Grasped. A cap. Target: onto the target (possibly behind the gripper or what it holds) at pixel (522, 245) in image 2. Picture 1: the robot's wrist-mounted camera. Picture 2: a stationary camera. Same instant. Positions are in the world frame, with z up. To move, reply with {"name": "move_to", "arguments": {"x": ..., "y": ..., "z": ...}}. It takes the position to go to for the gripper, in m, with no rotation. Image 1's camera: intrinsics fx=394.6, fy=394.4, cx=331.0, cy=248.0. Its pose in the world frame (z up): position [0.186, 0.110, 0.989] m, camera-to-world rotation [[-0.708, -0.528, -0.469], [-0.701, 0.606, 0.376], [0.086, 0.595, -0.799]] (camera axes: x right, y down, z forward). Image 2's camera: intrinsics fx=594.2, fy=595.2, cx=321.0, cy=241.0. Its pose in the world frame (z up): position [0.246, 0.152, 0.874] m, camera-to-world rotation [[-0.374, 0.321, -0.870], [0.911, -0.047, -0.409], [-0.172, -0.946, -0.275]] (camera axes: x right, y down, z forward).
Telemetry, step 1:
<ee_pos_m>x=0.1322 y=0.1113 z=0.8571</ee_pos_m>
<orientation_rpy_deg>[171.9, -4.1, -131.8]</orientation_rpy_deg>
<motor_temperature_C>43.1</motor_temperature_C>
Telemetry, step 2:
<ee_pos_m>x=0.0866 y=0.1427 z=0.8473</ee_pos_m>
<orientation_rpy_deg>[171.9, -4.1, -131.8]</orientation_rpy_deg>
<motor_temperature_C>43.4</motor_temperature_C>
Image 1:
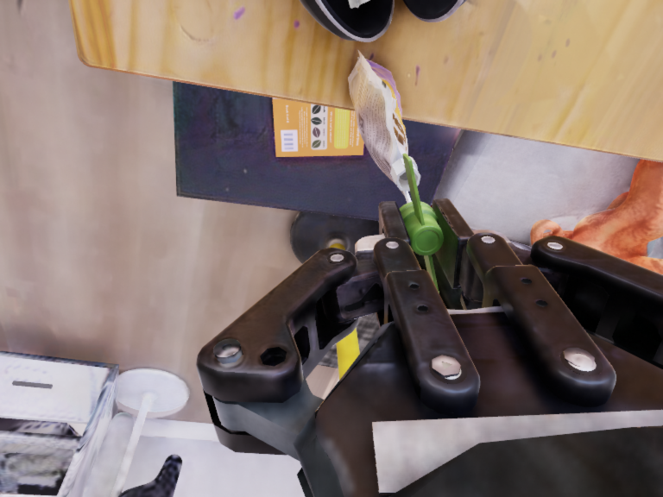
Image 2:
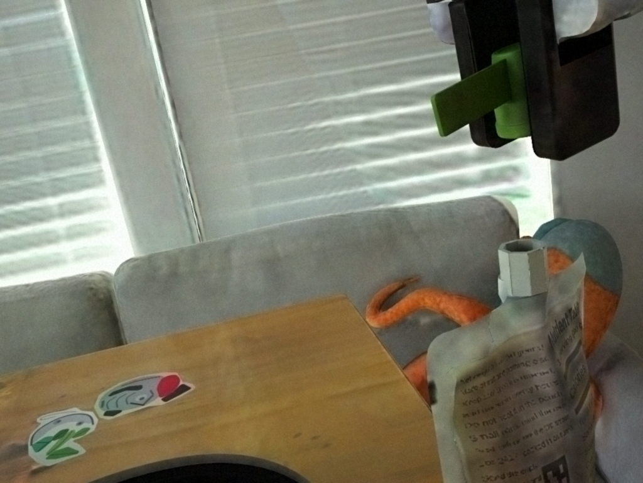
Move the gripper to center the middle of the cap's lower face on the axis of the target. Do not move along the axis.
{"name": "move_to", "arguments": {"x": 0.0851, "y": 0.1371, "z": 0.8473}}
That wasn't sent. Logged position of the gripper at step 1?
x=0.1322 y=0.1113 z=0.8571
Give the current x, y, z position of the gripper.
x=0.0866 y=0.1427 z=0.8473
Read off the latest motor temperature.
43.4 C
